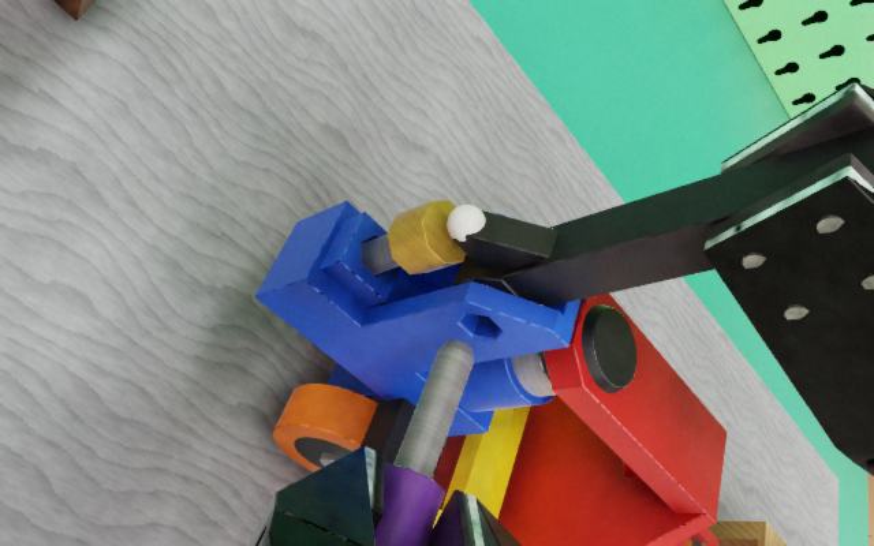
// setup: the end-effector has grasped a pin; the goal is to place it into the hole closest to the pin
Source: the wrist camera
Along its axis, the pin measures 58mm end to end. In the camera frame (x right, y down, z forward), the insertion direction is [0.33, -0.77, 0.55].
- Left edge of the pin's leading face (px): (444, 340)
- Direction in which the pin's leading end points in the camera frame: [0.34, -0.82, 0.46]
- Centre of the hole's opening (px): (480, 327)
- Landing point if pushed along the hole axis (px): (469, 322)
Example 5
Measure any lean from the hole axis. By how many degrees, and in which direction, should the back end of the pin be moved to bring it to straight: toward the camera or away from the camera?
6.2°, toward the camera
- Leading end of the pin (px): (459, 346)
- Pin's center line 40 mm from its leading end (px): (391, 526)
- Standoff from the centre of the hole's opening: 7 mm
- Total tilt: 6.2 degrees
